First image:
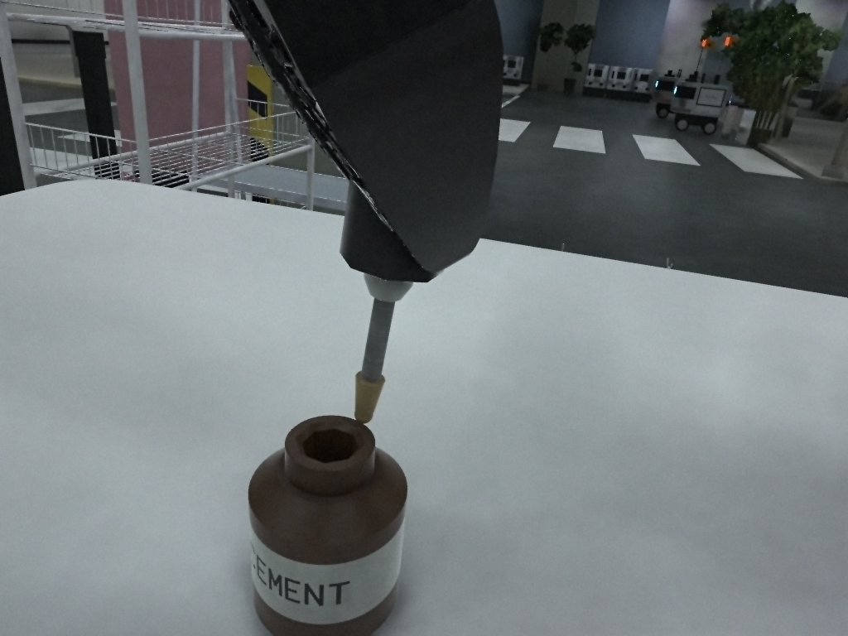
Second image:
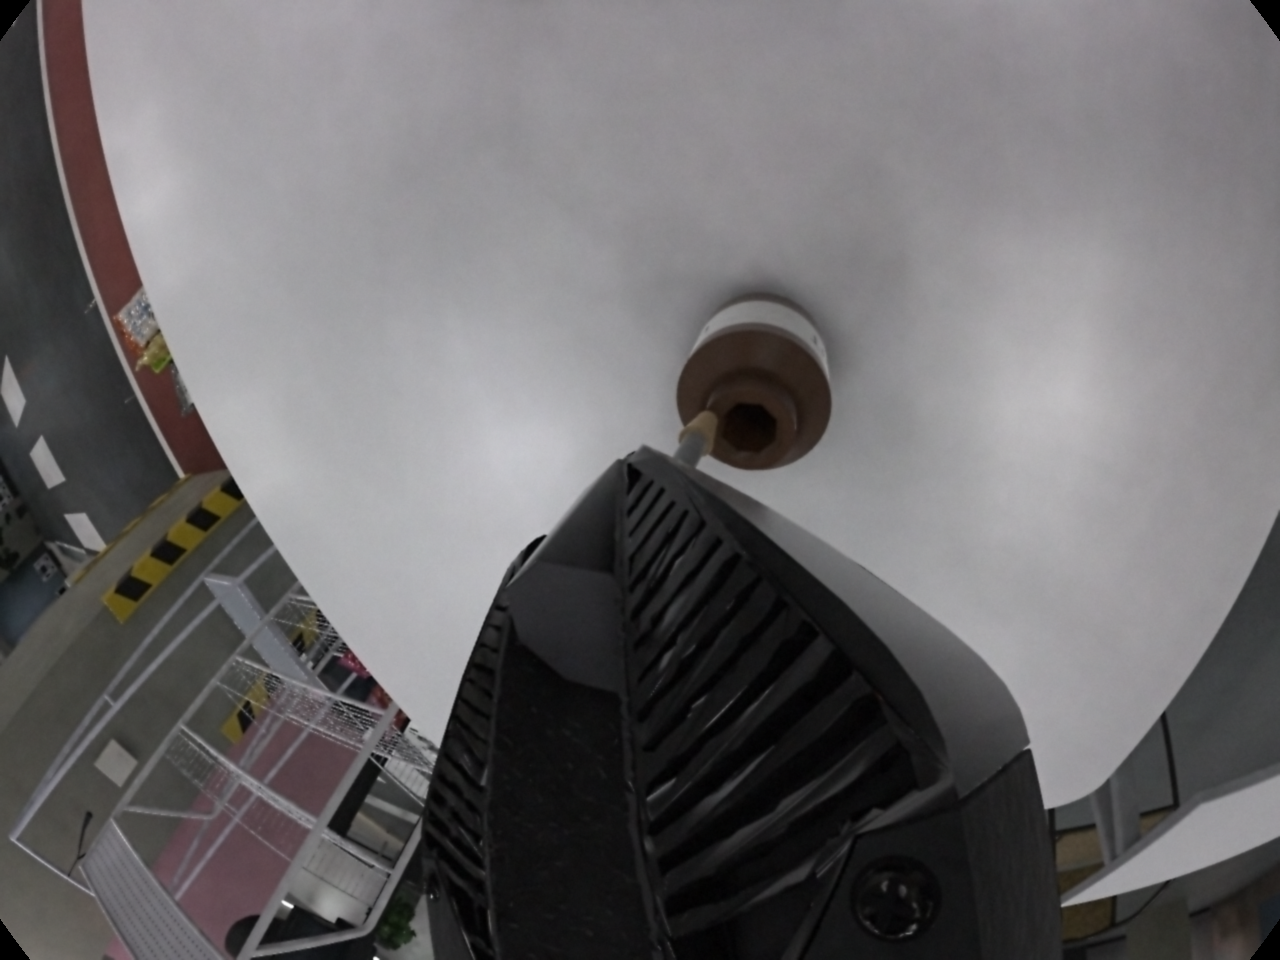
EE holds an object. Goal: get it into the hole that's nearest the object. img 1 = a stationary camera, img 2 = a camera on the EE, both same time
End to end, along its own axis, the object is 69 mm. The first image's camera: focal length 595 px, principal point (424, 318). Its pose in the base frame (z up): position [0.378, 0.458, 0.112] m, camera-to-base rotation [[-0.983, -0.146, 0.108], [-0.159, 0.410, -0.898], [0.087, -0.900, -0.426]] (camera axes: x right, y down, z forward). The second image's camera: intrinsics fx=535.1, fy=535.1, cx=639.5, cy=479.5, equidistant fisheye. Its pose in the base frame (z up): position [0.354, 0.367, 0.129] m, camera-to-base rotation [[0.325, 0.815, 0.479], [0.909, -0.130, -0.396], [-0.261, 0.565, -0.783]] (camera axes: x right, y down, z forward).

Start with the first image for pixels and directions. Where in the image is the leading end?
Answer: (362, 421)
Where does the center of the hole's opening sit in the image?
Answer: (330, 440)
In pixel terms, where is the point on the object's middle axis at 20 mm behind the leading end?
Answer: (374, 353)
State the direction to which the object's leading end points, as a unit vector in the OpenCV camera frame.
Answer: [-0.19, 0.89, 0.40]
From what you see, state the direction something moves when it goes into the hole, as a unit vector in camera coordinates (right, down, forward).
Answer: [-0.09, 0.90, 0.43]
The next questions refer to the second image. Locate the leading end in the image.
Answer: (709, 417)
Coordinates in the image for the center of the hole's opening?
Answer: (748, 431)
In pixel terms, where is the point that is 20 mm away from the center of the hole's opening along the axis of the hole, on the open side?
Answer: (738, 480)
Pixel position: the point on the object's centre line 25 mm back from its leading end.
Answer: (680, 468)
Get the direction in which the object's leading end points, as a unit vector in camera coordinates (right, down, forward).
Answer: [0.33, -0.48, 0.81]
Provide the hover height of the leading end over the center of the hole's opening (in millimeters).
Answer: 1.5
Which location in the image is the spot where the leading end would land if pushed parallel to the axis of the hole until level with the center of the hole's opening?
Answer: (710, 414)
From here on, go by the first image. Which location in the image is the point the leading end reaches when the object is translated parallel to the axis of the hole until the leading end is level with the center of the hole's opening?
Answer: (362, 426)
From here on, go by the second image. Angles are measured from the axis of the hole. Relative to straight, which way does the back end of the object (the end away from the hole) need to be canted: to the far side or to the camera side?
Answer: Far side
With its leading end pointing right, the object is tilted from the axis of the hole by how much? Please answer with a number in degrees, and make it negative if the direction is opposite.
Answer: 4
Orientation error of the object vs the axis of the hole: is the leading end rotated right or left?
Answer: Right
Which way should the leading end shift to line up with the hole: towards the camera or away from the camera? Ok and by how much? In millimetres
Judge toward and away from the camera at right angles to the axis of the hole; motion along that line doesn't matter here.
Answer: 1.8 mm away
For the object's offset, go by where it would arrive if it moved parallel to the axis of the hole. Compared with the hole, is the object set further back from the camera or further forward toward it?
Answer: Further forward
